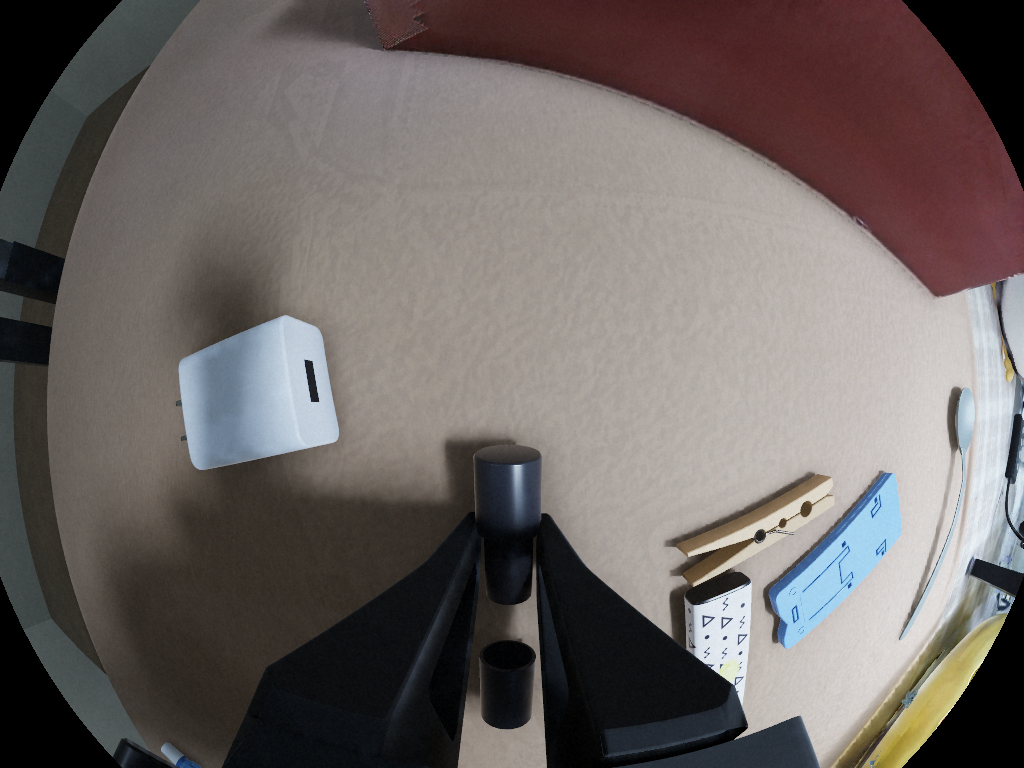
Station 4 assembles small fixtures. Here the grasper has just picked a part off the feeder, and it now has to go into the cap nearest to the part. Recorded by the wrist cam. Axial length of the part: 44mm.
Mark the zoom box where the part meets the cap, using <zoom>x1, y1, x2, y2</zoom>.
<zoom>380, 400, 680, 700</zoom>
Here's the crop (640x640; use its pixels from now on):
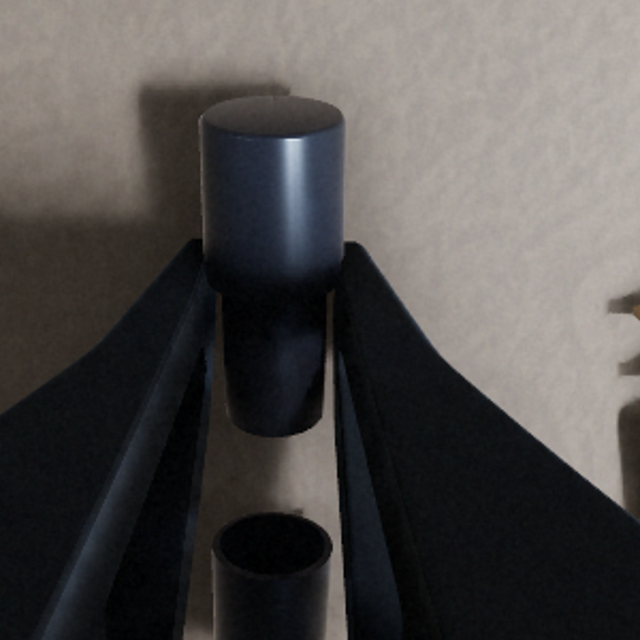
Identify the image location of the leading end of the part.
[275, 408]
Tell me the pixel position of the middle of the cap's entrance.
[272, 543]
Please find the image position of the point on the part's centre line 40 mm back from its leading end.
[273, 141]
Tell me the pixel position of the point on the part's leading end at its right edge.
[324, 407]
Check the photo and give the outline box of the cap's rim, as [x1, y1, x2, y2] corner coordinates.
[219, 514, 325, 575]
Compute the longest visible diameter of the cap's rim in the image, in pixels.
106 px
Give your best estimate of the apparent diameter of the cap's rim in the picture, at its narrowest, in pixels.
60 px
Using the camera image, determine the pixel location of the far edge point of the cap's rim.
[273, 514]
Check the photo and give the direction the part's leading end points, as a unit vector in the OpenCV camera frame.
[0.00, 0.99, 0.10]
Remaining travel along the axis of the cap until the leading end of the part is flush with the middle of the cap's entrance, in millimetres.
23.5 mm
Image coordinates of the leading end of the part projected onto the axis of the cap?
[275, 414]
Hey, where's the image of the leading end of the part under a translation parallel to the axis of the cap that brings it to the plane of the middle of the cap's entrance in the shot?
[272, 536]
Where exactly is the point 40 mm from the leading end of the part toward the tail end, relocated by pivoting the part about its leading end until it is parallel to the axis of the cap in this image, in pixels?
[281, 130]
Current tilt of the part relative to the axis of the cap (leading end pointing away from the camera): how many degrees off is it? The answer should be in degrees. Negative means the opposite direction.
9
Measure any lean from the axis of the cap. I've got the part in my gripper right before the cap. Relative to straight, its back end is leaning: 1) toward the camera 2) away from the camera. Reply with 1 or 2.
1
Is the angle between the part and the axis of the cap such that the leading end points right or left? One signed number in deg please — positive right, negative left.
1
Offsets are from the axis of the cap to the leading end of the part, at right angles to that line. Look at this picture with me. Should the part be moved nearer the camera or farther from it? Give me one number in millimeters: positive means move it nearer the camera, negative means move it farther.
+1.9 mm
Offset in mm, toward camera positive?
-1.9 mm
